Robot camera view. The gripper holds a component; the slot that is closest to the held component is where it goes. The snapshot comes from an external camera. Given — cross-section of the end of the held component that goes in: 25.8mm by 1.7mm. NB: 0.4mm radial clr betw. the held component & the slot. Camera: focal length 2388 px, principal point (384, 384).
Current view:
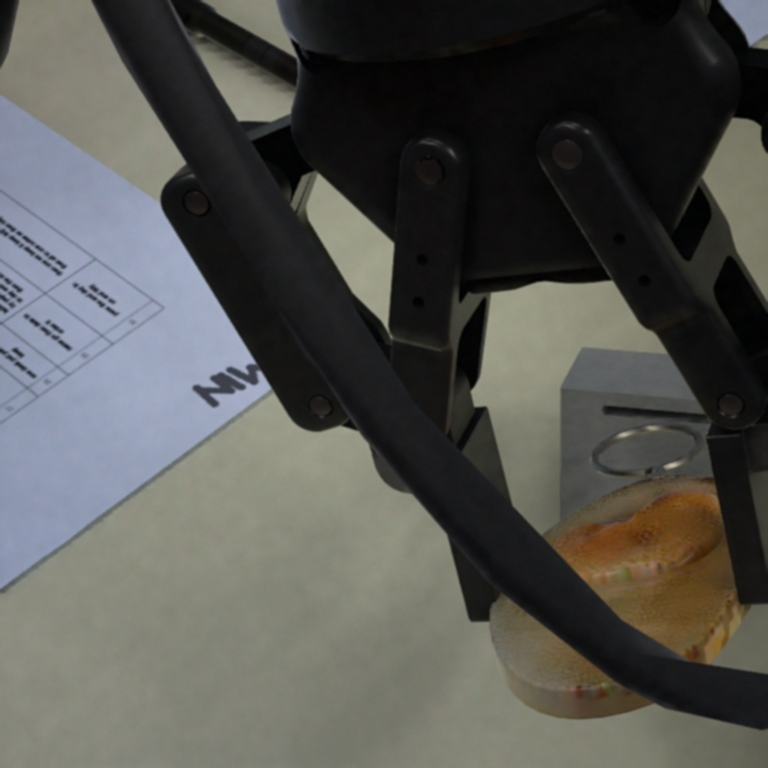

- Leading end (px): (656, 426)
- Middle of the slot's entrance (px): (657, 414)
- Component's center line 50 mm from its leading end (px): (617, 525)
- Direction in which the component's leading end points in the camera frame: [0.26, -0.40, 0.88]
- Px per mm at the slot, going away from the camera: 3.9
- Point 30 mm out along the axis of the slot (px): (634, 467)
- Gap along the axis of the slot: 13.1 mm
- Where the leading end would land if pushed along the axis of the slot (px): (665, 404)

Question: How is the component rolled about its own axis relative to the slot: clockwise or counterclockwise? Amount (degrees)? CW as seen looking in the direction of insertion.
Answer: Counterclockwise, 11°

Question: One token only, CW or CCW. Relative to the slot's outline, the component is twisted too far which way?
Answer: CCW

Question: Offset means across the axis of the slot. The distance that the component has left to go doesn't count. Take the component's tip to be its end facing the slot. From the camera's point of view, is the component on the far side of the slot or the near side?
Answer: The near side

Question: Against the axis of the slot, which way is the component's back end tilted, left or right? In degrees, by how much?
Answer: Right, 1°

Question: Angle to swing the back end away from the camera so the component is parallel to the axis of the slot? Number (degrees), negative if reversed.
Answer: -1
